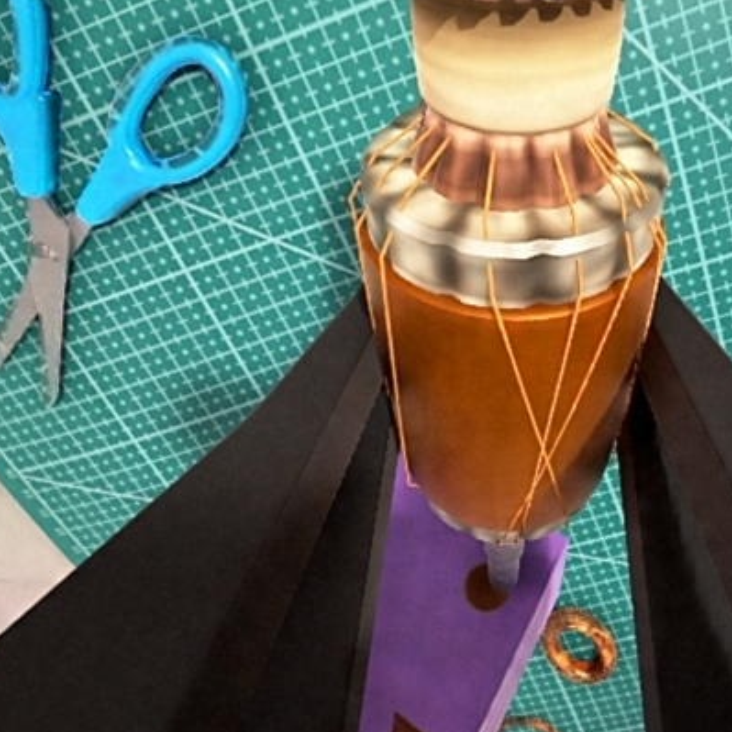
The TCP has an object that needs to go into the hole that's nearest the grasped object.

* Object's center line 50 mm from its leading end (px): (506, 459)
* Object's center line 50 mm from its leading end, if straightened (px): (507, 453)
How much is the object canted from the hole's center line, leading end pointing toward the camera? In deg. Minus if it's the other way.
-1
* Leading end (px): (503, 577)
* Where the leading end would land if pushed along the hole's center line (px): (503, 578)
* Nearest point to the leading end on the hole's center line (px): (486, 585)
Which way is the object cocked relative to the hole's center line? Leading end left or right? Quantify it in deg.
0°
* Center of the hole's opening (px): (486, 586)
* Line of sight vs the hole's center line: 20°
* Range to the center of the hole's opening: 14.6 cm
